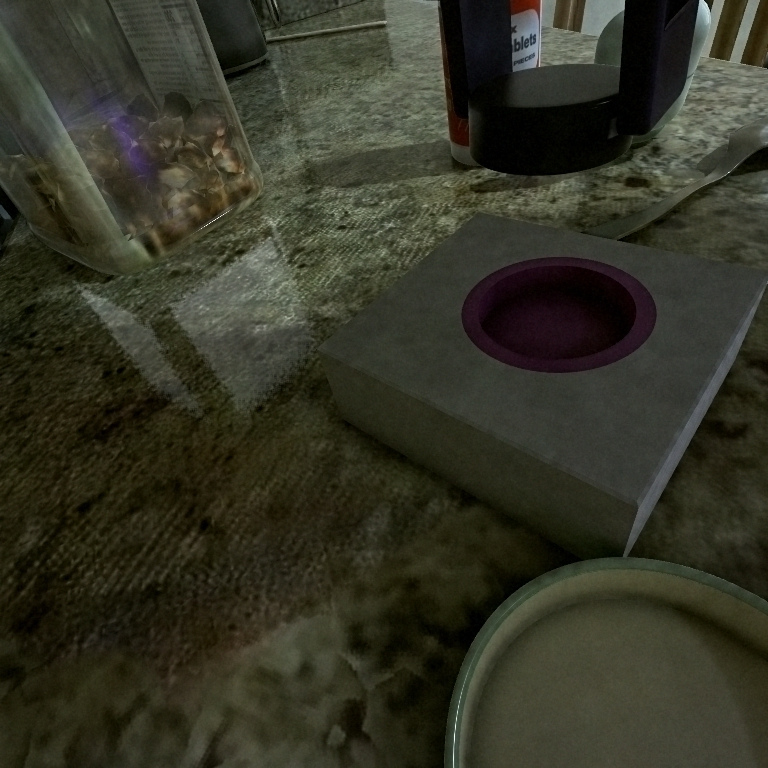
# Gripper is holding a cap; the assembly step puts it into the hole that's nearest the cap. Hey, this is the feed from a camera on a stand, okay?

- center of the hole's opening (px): x=553, y=307
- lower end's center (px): x=547, y=146
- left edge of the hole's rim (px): x=478, y=307
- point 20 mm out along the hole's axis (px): x=557, y=244
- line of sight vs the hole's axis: 51.9 degrees
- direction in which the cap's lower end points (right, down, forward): [0.14, 0.72, 0.68]
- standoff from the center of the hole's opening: 34.9 mm
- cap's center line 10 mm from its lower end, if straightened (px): x=549, y=104
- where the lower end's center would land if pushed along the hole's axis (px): x=542, y=261
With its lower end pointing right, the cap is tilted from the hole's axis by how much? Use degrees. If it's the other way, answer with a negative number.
-2.0
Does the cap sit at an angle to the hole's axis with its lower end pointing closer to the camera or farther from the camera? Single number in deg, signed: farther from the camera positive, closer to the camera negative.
-3.0
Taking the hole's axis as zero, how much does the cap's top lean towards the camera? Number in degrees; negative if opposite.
-3.0
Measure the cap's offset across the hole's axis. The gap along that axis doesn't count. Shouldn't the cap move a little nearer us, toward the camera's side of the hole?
Yes
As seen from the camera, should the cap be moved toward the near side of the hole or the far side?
near
